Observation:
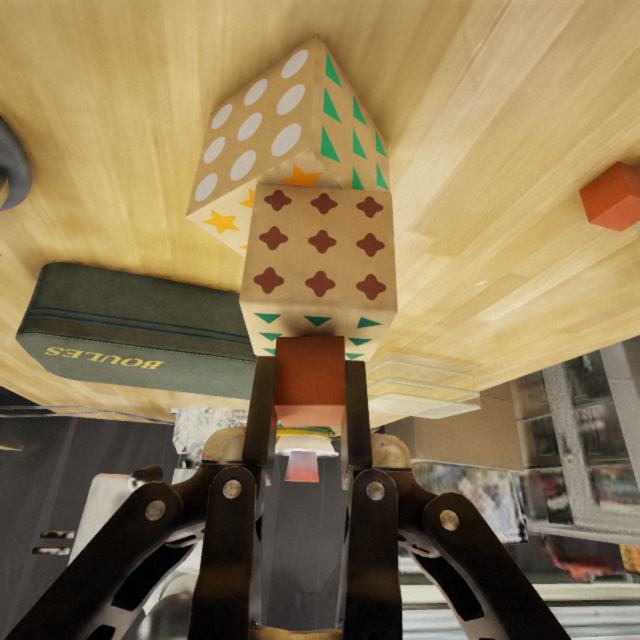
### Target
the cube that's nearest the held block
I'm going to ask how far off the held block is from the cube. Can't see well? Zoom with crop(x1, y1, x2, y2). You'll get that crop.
crop(120, 190, 440, 510)
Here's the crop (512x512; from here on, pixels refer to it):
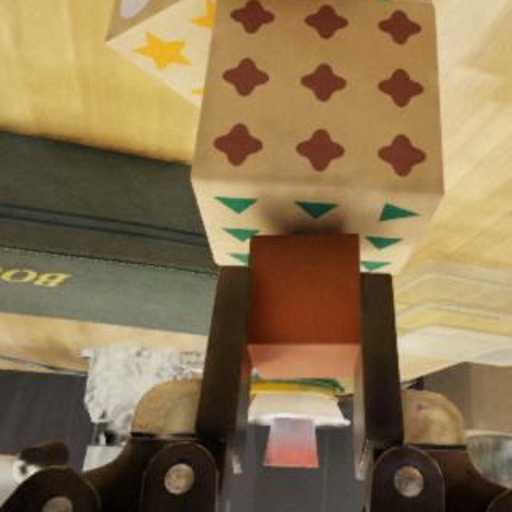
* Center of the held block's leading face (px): (309, 258)
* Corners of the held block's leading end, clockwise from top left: (249, 234), (359, 232), (361, 279), (266, 280)
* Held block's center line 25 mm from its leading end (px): (305, 360)
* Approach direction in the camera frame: [0.04, -0.91, 0.42]
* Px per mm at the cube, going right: 4.0
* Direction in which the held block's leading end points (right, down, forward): [0.02, -0.86, 0.51]
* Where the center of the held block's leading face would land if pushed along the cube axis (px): (310, 235)

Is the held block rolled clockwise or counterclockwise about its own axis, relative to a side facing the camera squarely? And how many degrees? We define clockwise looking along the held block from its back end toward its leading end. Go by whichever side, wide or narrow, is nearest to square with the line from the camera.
Counterclockwise, 6°

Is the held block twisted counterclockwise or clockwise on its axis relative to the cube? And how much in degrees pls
Counterclockwise, 8°

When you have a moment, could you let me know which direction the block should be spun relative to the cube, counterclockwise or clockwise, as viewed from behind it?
Clockwise

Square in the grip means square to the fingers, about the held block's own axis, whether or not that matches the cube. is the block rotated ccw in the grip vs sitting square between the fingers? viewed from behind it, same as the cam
yes

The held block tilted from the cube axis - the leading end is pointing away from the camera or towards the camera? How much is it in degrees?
Away, 6°

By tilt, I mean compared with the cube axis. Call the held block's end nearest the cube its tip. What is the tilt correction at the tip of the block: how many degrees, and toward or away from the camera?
6° toward the camera
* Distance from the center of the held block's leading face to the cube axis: 1.5 mm
